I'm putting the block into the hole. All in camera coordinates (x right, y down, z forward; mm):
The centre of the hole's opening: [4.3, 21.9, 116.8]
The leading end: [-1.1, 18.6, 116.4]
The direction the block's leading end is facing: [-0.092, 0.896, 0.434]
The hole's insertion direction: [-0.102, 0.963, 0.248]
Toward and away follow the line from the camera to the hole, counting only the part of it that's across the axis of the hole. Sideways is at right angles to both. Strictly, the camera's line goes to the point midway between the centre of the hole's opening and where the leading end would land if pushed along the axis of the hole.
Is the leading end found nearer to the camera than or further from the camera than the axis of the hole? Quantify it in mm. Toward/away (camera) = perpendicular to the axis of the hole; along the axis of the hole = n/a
0 mm

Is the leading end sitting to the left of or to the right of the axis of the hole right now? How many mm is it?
left, 6 mm

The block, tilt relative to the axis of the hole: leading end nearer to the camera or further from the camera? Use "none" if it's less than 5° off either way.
further
